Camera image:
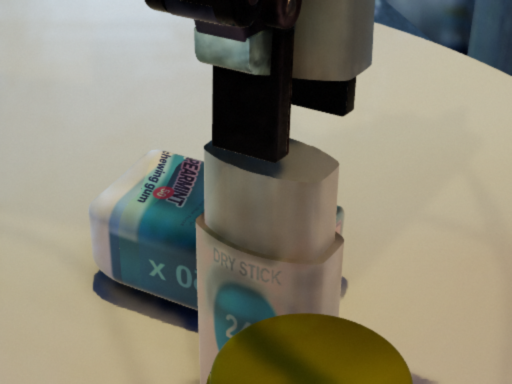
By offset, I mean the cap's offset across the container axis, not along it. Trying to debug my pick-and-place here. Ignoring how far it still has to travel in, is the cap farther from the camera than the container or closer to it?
Farther
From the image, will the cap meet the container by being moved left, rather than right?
Yes
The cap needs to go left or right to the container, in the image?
Left
